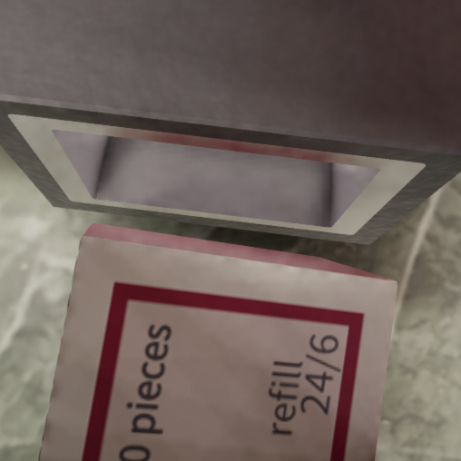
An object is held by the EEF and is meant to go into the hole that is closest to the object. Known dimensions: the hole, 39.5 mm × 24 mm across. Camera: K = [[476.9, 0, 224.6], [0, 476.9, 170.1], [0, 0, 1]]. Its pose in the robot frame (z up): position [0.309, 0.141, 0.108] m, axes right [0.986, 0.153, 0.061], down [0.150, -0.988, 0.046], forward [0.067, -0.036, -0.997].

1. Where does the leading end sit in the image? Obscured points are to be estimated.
[228, 248]
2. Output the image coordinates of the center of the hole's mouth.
[213, 186]
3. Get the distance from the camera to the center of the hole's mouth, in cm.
6.7 cm
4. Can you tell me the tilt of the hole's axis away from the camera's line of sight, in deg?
68.3
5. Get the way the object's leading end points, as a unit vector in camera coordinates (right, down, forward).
[0.16, -0.98, 0.08]
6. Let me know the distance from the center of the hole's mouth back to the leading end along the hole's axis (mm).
8.2
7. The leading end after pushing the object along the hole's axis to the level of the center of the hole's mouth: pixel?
[235, 193]
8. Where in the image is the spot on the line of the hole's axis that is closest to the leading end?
[206, 242]
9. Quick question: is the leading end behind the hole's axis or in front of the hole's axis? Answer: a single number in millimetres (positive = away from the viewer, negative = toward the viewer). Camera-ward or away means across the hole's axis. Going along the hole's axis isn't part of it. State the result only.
1.7
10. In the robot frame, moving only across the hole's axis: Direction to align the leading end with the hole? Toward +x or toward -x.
-x
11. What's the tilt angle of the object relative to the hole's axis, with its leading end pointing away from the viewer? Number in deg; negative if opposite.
-18.9
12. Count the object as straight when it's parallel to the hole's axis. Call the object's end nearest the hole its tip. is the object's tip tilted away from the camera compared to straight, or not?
no
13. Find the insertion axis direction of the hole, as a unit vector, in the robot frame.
[0.00, 0.90, -0.44]
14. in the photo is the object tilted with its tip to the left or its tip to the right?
right
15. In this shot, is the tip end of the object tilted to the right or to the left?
It's tilted to the right.
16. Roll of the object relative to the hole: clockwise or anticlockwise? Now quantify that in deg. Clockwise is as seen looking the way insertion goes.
13.5° clockwise
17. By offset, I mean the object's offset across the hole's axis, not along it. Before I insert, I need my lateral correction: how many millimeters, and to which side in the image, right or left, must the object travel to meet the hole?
3.2 mm, left
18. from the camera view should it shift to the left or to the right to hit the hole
to the left
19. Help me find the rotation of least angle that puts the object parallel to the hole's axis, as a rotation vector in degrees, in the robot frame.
[-19, 0, 1]
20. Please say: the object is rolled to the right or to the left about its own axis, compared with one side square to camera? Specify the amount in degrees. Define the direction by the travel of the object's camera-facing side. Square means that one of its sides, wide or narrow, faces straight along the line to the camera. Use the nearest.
14.5° right
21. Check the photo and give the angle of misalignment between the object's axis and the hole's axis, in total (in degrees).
19.0
